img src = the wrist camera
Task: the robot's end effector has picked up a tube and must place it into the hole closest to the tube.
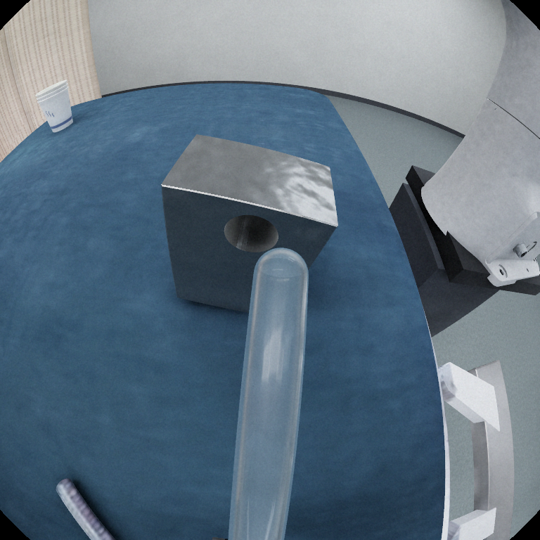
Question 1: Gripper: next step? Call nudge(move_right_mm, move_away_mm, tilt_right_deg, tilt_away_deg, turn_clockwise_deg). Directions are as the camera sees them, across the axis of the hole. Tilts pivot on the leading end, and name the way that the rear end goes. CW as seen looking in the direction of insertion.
nudge(-13.5, -2.6, -1, -12, 0)
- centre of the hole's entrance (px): [251, 235]
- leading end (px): [282, 250]
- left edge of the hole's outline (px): [224, 231]
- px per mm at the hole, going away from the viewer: 1.7
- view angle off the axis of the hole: 48°
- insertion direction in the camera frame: [0.09, -0.82, 0.56]
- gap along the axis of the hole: 4 mm
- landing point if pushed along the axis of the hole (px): [283, 243]
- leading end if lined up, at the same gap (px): [249, 242]
